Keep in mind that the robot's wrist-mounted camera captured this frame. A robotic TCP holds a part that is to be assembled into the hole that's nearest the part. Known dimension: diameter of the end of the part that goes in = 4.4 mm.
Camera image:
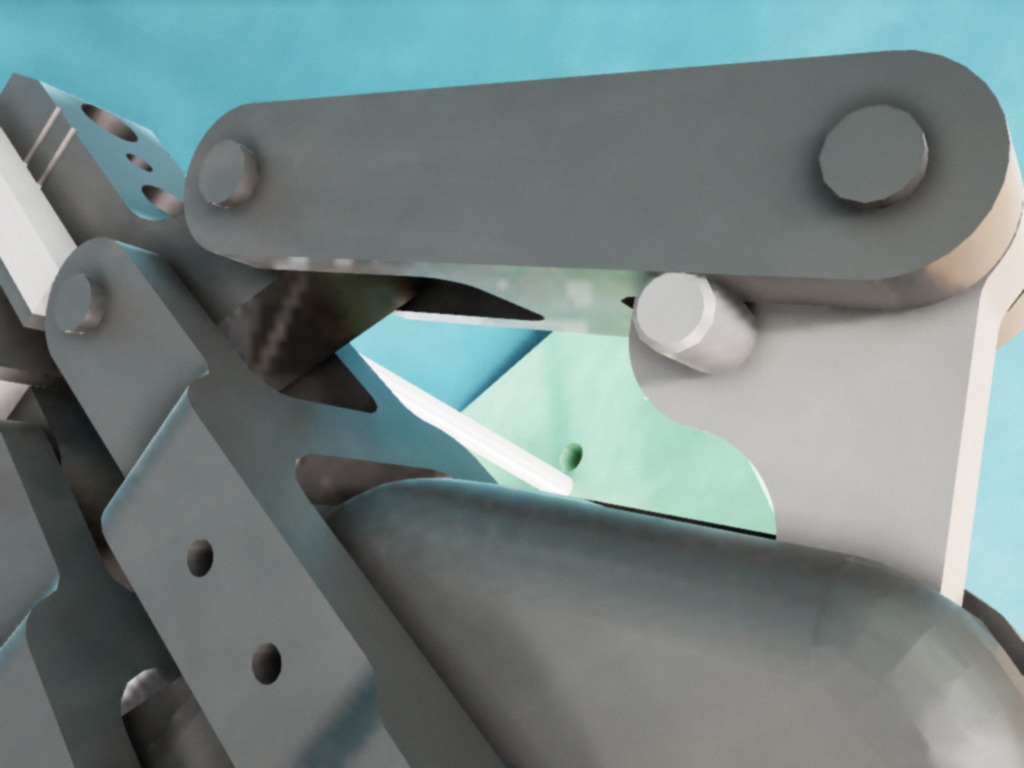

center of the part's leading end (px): (565, 489)
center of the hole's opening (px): (570, 457)
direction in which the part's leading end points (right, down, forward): [0.74, 0.47, 0.48]
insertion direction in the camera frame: [0.70, 0.40, 0.59]
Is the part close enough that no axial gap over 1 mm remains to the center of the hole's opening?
yes
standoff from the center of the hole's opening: 0.3 mm
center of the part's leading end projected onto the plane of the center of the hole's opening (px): (566, 490)
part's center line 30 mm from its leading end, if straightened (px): (432, 422)
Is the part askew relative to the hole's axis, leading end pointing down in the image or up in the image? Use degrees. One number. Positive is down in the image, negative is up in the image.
3
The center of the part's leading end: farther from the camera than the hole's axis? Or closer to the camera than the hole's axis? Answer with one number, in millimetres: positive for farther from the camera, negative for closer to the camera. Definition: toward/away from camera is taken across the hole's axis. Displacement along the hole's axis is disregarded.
-3.0
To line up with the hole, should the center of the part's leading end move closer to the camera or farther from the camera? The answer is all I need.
farther
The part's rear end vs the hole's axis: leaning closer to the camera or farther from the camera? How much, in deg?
farther, 7 degrees
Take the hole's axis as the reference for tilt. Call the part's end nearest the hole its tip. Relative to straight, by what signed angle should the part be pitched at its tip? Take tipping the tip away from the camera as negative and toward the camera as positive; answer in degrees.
-7°
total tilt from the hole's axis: 8 degrees
